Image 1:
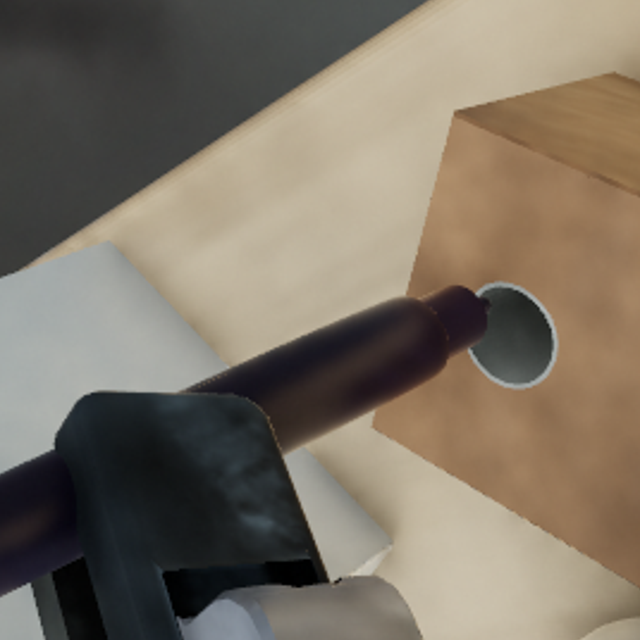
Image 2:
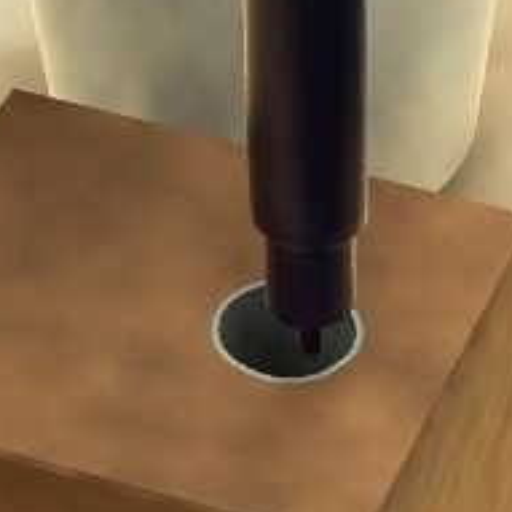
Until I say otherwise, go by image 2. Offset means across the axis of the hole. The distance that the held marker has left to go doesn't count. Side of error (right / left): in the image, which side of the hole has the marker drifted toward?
Right
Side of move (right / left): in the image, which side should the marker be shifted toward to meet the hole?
Left
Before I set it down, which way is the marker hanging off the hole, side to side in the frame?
Right
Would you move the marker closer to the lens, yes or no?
No
